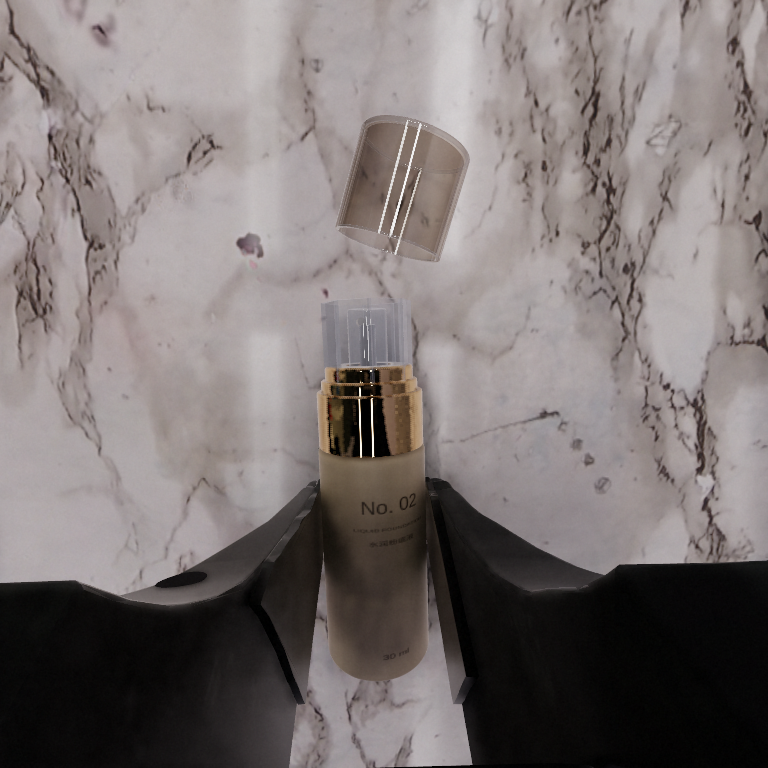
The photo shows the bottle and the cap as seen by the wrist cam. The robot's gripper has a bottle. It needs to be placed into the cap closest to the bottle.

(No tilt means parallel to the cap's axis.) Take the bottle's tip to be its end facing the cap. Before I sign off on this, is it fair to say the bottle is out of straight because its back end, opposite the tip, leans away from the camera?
No
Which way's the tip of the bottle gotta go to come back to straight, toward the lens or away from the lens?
Toward
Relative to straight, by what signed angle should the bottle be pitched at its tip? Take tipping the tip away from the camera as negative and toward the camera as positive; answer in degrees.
+4°
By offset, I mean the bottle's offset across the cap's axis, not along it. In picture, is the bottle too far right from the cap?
No
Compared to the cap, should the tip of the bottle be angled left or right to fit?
Right.
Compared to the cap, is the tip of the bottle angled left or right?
Left.
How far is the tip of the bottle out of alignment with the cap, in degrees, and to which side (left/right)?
18 degrees, left
